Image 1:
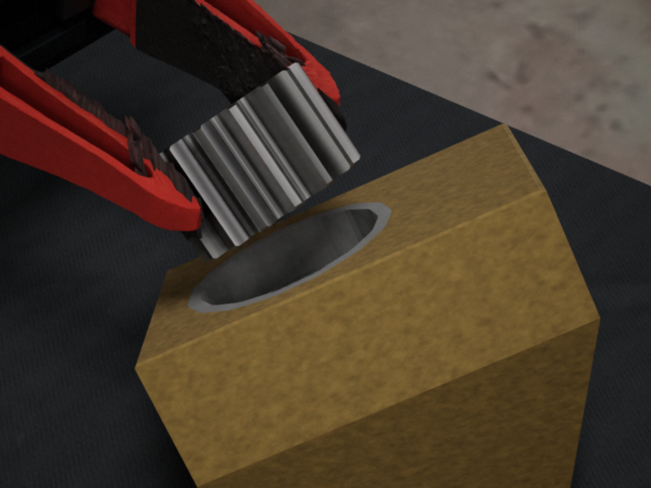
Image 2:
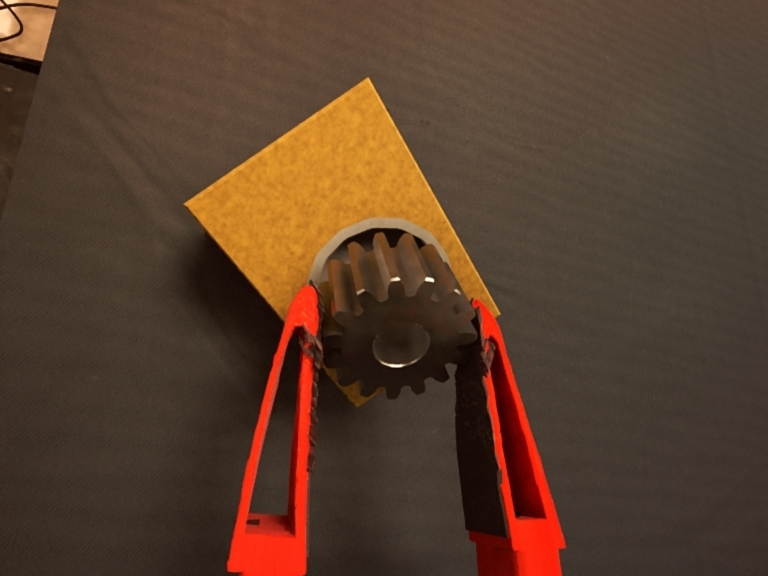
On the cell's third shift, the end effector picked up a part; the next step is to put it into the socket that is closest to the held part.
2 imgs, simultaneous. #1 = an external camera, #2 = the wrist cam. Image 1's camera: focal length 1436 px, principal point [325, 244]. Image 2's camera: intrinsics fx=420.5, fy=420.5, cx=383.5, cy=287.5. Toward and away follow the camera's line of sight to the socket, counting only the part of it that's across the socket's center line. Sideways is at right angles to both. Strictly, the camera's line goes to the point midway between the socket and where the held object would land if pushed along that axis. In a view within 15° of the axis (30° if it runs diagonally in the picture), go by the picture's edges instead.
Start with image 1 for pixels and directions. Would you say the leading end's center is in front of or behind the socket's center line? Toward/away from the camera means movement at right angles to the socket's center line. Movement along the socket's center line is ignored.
in front
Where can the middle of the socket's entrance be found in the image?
[288, 255]
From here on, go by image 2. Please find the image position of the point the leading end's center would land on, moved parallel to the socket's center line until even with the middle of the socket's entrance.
[379, 280]
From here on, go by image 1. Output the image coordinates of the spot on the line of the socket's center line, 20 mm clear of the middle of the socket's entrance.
[251, 177]
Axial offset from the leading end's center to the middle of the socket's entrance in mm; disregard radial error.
11 mm
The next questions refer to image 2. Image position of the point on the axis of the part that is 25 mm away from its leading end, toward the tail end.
[401, 343]
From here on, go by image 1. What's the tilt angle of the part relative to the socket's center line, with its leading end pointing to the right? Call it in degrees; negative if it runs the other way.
8
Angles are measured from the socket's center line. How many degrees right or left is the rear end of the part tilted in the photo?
8° left.
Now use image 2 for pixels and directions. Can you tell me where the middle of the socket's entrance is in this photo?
[381, 290]
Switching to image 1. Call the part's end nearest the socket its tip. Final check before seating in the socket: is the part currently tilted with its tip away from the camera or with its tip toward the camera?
It is tilted with its tip 9° toward the camera.
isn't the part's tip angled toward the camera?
yes
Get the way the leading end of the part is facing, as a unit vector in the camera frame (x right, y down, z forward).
[0.56, 0.82, 0.11]
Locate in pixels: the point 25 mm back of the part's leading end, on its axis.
[220, 116]
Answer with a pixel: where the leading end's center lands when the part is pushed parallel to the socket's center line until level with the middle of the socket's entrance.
[303, 250]
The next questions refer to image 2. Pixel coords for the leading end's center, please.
[385, 291]
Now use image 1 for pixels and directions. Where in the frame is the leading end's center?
[283, 209]
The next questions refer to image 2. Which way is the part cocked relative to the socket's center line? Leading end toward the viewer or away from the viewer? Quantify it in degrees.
toward, 11°
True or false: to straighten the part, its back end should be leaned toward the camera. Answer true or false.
true
